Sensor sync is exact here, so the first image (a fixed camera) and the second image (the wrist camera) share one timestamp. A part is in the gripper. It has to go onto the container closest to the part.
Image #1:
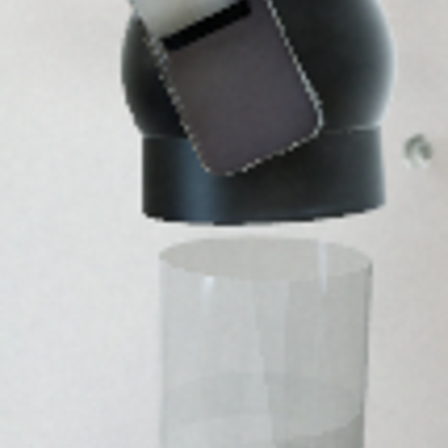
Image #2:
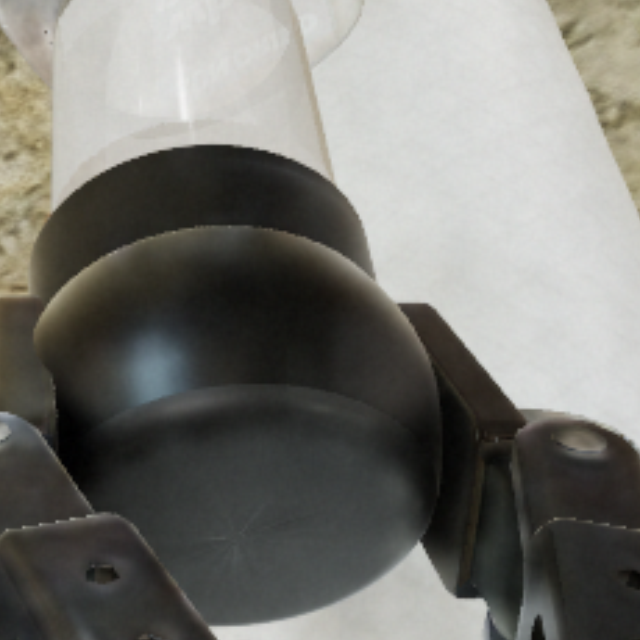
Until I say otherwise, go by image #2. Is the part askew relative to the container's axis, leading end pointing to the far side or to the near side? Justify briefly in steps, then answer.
Leading end at [196, 274]
30 mm back along its center line: [222, 444]
If it were straight, that would be at [215, 454]
The difference has a component of 9.3 px to the near side
At about 4.52 px/mm, that's 9.3 / 4.52 = 2.1 mm
Its rear end leans asin(2.1 / 30) = 4° that way, so its leading end points to the far side
Answer: Far side
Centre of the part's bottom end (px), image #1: [265, 207]
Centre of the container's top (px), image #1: [265, 256]
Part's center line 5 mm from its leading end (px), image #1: [263, 181]
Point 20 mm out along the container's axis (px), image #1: [267, 155]
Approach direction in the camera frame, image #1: [-0.03, 0.99, 0.10]
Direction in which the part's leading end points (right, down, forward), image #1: [0.04, 1.00, 0.07]
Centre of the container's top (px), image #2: [194, 225]
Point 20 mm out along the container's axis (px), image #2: [205, 331]
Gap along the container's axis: 9.8 mm
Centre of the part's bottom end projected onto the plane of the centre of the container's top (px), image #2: [190, 224]
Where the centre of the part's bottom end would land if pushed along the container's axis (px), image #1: [263, 256]

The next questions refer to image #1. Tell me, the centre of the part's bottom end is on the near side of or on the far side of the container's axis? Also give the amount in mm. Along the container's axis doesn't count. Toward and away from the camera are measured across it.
0.5 mm to the near side
